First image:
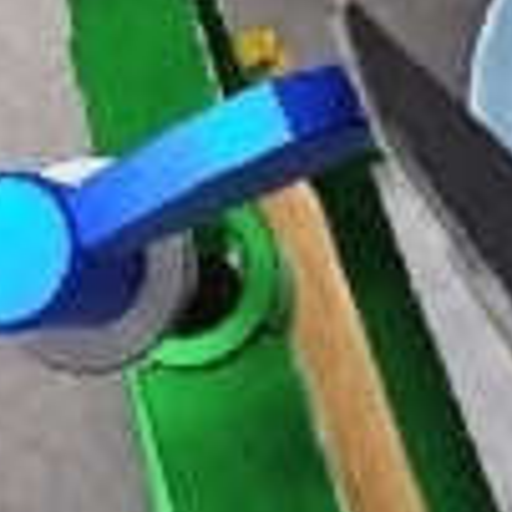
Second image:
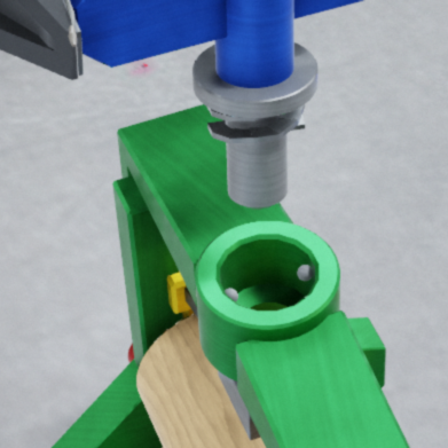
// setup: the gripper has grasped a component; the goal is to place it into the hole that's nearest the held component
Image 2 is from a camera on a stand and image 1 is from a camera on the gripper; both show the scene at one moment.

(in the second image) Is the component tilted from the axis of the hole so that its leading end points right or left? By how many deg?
Left, 1°

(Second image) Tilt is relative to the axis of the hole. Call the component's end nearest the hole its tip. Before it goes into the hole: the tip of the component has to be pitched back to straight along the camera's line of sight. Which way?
Away from the lens

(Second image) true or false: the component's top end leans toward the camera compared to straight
false

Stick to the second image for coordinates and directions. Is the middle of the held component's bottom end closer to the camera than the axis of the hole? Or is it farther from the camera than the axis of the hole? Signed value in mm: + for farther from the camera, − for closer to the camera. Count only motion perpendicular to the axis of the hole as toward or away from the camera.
4.6

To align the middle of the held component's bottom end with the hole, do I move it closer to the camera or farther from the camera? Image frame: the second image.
Closer
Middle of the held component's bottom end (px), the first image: [159, 271]
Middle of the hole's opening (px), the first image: [183, 267]
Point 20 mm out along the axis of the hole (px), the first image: [150, 234]
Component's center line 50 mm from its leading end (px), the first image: [15, 250]
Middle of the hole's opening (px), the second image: [267, 272]
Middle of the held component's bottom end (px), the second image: [257, 196]
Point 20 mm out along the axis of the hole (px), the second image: [265, 205]
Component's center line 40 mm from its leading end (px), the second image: [254, 23]
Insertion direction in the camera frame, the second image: [0.06, 0.66, 0.75]
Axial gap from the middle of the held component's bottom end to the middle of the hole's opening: 18.0 mm
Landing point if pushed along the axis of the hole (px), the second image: [260, 255]
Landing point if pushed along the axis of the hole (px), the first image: [189, 298]

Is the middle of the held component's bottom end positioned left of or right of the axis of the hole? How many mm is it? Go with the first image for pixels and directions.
Right, 0.8 mm

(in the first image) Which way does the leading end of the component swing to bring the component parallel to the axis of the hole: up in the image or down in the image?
Down

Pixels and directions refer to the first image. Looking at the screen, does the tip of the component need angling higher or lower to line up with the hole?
Lower
